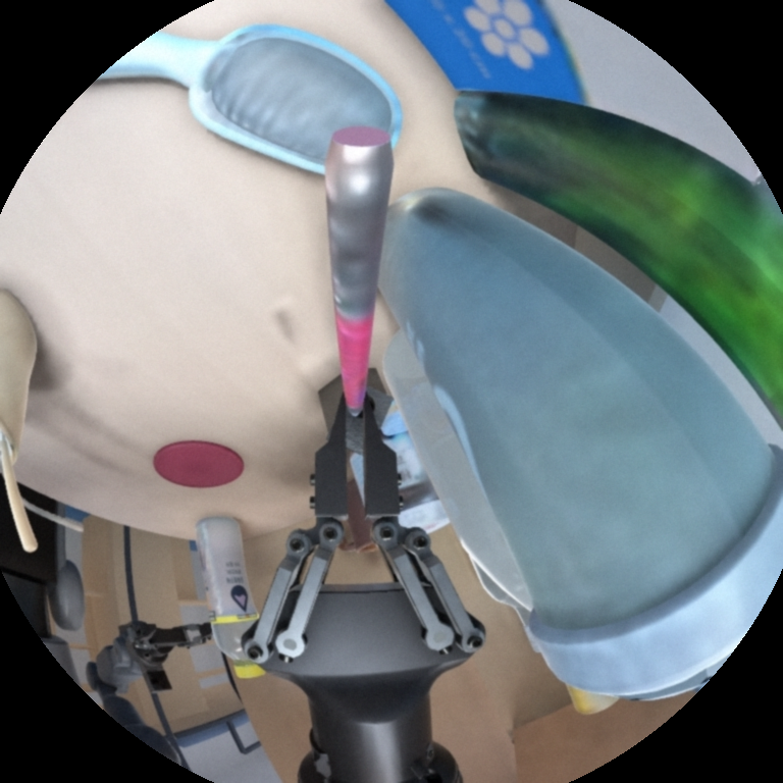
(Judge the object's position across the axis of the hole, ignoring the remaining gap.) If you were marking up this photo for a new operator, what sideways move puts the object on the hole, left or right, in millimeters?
Right, 4.7 mm
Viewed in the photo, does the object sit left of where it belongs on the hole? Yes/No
Yes
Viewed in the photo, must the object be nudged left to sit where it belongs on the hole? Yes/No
No
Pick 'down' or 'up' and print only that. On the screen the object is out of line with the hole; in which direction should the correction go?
up
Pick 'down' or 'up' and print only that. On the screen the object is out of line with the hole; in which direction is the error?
down
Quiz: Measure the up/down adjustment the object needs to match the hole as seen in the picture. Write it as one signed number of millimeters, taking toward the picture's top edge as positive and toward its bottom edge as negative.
+4.2 mm
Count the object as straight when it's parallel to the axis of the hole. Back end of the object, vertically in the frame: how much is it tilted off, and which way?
9°, up
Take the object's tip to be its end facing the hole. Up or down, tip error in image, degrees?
Down 9°
